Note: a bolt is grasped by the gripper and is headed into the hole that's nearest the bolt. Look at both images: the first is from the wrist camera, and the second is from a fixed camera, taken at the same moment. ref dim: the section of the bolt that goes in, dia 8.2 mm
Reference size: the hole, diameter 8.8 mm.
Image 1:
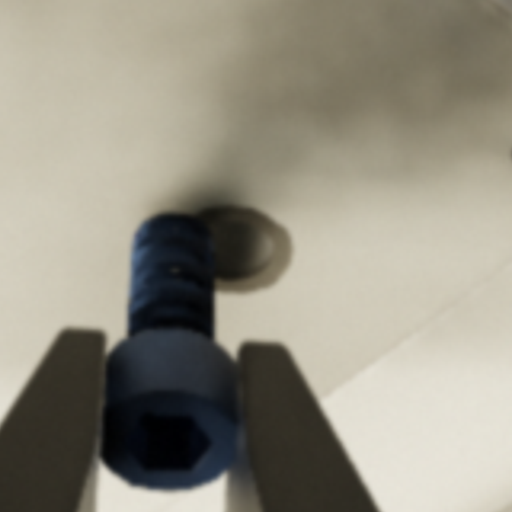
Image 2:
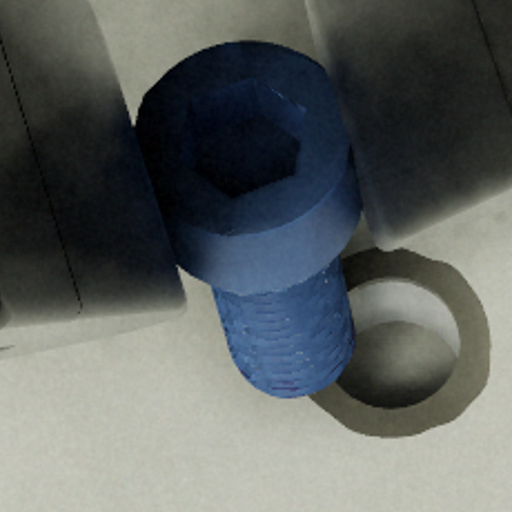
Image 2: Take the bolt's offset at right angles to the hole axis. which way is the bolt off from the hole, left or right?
left
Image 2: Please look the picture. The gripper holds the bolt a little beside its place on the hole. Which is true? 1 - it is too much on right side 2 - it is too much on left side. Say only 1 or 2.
2
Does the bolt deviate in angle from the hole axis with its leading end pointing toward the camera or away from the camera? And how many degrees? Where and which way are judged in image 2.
Toward, 8°
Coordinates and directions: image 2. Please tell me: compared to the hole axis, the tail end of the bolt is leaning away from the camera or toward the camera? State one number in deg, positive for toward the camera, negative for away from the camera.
-8
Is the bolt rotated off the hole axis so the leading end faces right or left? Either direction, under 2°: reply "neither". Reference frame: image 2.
neither
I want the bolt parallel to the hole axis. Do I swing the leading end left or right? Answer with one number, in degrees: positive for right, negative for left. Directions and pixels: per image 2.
-1
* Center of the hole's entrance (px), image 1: x=230, y=251
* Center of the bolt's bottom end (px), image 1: x=173, y=241
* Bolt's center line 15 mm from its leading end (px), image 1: x=170, y=340
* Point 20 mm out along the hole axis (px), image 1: x=230, y=407
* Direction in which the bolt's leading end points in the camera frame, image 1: [0.02, -0.66, 0.75]
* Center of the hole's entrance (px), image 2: x=391, y=342
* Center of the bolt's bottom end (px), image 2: x=292, y=339
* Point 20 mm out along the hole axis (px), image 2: x=378, y=247
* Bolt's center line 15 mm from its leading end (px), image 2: x=266, y=236
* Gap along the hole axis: 1.0 mm
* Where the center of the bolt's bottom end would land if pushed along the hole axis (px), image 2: x=293, y=343
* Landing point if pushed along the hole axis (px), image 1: x=173, y=234
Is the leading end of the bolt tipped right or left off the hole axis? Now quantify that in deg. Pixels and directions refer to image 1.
Left, 1°
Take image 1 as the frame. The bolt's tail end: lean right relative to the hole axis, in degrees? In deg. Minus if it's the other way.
1
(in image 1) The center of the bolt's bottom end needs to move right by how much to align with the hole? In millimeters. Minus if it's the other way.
5.8
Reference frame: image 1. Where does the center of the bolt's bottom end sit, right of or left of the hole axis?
Left
